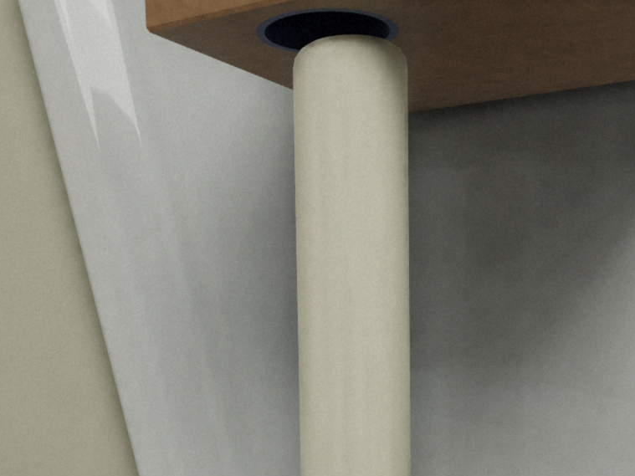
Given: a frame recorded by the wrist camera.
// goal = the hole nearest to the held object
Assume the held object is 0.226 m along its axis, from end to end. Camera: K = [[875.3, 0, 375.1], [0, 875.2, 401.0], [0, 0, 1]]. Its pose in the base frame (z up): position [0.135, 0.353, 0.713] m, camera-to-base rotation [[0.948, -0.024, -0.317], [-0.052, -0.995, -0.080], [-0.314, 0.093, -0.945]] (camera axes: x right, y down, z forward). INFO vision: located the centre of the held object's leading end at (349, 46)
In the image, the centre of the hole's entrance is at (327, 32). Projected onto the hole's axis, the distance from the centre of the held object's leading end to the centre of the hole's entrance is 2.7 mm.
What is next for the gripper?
Shift the held object 3 mm left and 3 mm away from the camera. Then push it straight in.
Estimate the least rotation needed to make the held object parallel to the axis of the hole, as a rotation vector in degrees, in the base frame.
[0, 0, 0]
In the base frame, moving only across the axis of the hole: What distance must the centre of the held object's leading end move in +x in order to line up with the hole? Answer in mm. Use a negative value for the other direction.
-4
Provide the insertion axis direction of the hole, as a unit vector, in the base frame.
[0.03, 1.00, 0.00]
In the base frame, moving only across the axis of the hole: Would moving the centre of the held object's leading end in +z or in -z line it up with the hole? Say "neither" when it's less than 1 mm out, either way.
-z
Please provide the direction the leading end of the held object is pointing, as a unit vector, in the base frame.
[0.04, 1.00, 0.00]
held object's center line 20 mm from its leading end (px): (352, 209)
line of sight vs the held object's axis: 73°
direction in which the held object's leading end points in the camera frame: [-0.01, -1.00, -0.09]
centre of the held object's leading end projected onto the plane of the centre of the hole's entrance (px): (349, 23)
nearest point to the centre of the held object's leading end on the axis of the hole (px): (327, 54)
